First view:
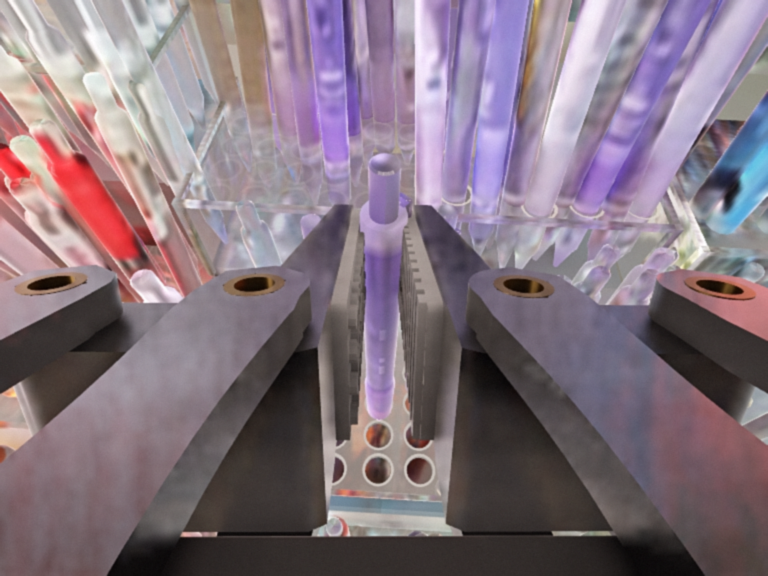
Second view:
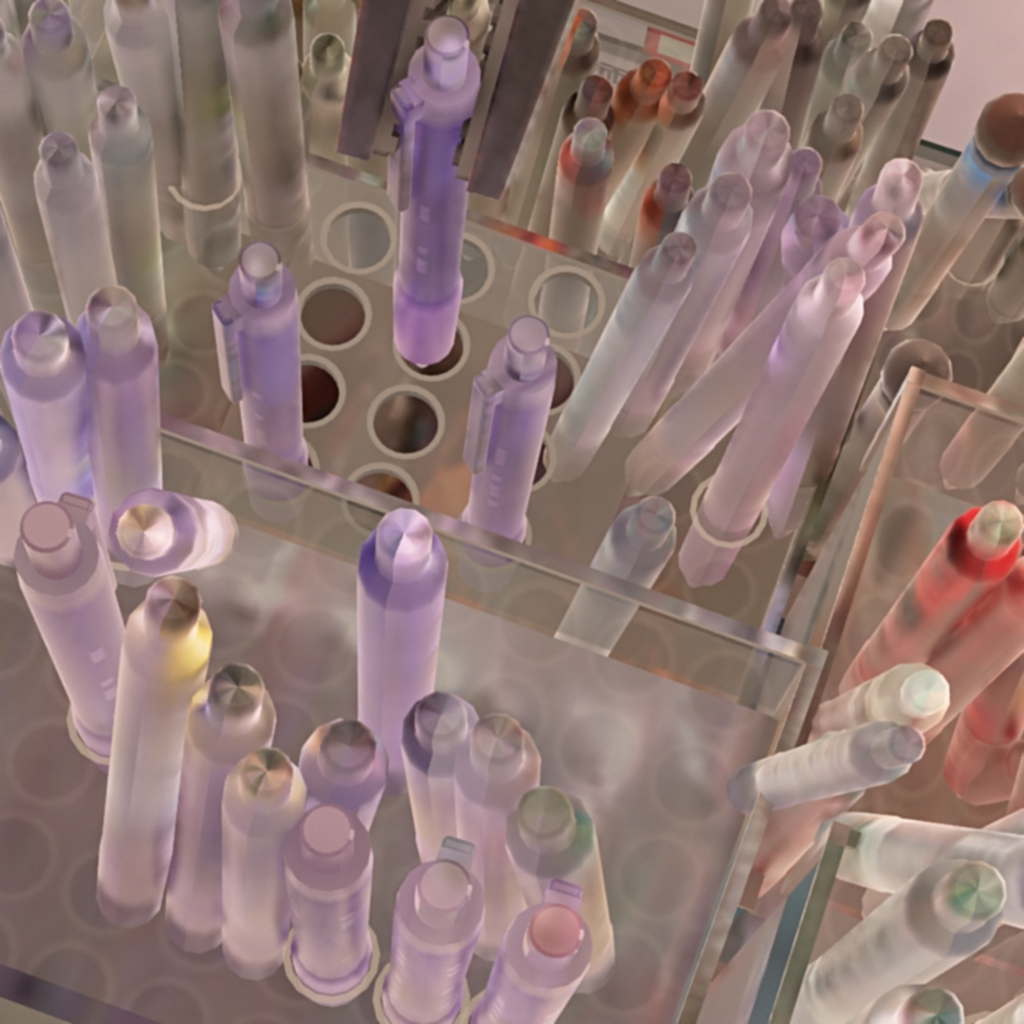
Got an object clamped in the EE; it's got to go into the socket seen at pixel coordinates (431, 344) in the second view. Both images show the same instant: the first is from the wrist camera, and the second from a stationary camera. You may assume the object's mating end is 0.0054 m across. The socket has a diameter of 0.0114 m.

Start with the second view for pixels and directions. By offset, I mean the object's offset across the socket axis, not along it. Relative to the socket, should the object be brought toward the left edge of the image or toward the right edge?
It should be brought toward the right edge.
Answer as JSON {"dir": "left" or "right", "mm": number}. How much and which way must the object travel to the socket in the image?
{"dir": "right", "mm": 1.4}
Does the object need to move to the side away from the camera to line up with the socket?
Yes
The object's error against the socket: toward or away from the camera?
Toward
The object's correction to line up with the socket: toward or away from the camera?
Away
